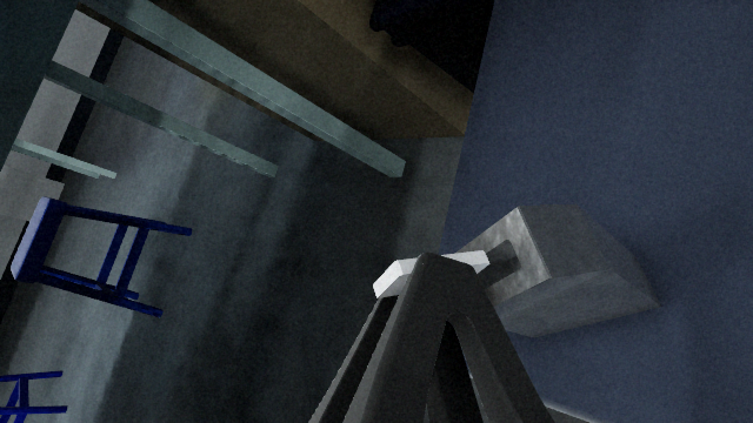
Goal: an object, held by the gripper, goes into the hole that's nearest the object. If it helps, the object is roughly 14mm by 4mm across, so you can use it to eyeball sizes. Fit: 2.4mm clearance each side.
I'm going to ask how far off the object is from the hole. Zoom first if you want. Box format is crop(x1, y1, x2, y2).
crop(330, 170, 570, 410)
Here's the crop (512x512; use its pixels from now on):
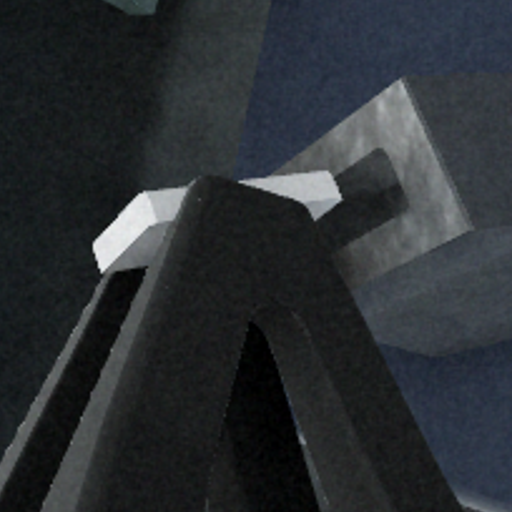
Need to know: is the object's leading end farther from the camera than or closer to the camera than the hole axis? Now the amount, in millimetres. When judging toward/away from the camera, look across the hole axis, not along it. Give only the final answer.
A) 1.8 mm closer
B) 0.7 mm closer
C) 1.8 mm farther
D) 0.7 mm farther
A
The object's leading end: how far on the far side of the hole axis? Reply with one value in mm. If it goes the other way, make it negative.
-1.8
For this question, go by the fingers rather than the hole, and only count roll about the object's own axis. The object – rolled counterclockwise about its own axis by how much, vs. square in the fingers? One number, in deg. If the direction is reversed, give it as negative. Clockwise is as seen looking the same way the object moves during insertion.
5
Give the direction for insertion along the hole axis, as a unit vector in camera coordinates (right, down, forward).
[0.88, -0.03, 0.48]
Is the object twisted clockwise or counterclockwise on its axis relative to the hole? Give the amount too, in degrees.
4 degrees counterclockwise
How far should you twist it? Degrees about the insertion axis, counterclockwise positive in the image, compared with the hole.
-4
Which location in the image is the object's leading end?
(307, 207)
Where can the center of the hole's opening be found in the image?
(350, 204)
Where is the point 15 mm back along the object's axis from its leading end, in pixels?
(211, 221)
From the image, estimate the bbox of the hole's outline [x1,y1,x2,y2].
[298, 143, 411, 260]
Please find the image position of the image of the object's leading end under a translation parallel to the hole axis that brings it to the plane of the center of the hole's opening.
(359, 201)
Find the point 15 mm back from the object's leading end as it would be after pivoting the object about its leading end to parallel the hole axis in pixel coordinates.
(210, 219)
